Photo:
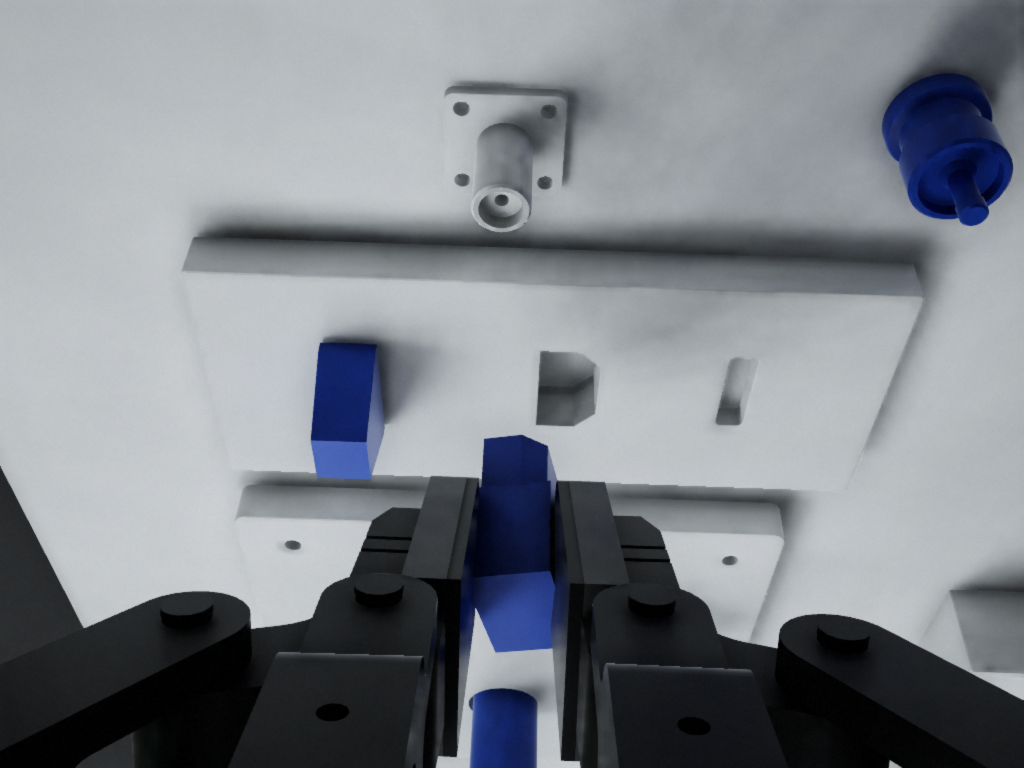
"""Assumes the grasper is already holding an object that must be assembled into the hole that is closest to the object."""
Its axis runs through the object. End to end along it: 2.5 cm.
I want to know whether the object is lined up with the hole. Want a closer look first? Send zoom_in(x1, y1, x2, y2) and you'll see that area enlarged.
zoom_in(280, 220, 800, 740)
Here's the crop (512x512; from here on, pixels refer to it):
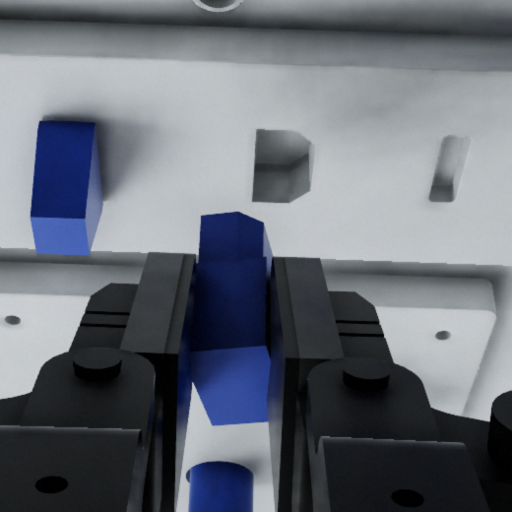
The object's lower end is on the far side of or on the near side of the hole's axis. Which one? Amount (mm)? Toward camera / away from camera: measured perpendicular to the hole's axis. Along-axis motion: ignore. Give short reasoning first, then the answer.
Leading end at (241, 246), hole at (283, 168)
Gap along the axis ≈ 20.7 mm
Pushed straight in, it lands at (243, 152)
Its miss has a component of 15.9 px to the near side
Scale that way ≈ 3.92 px/mm
Offset = 15.9 / 3.92 = 4.1 mm
Answer: 4.1 mm to the near side
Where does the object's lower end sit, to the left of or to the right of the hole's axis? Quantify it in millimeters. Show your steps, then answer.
Leading end at (241, 246), hole at (283, 168)
Gap along the axis ≈ 20.7 mm
Pushed straight in, it lands at (243, 152)
Its miss has a component of 40.2 px left
Scale that way ≈ 5.78 px/mm
Offset = 40.2 / 5.78 = 7.0 mm
Answer: 7.0 mm left
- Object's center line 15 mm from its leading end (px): (239, 326)
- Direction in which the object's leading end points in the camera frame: [0.03, -0.74, 0.67]
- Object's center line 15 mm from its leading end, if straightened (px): (239, 326)
